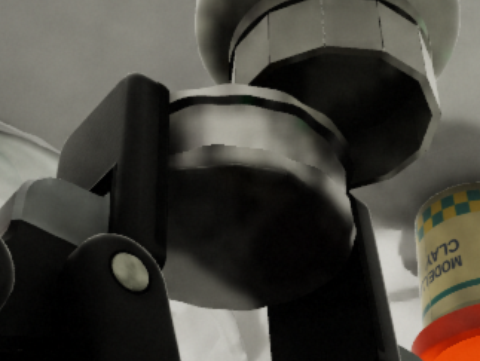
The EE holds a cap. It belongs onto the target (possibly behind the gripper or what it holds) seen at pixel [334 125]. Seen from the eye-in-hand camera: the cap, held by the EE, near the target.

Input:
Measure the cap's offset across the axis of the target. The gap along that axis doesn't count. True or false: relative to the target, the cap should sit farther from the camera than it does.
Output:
False

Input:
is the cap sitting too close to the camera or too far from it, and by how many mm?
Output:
too far from the camera, 6.8 mm

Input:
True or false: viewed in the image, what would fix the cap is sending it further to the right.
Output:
True

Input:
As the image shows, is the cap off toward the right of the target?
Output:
No

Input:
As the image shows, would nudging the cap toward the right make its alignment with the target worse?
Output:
No
